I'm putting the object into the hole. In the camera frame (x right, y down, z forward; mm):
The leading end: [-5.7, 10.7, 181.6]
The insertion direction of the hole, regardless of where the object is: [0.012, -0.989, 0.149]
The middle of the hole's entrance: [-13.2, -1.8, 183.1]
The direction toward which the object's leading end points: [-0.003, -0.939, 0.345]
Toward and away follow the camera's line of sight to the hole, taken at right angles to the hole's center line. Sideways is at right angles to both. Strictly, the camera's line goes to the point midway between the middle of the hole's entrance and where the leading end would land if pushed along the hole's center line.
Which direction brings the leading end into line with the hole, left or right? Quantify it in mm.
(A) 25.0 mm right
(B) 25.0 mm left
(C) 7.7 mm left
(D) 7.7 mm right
C

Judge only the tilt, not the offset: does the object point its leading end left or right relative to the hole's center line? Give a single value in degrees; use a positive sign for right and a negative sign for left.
0

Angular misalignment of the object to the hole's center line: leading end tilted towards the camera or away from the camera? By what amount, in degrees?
12 degrees away
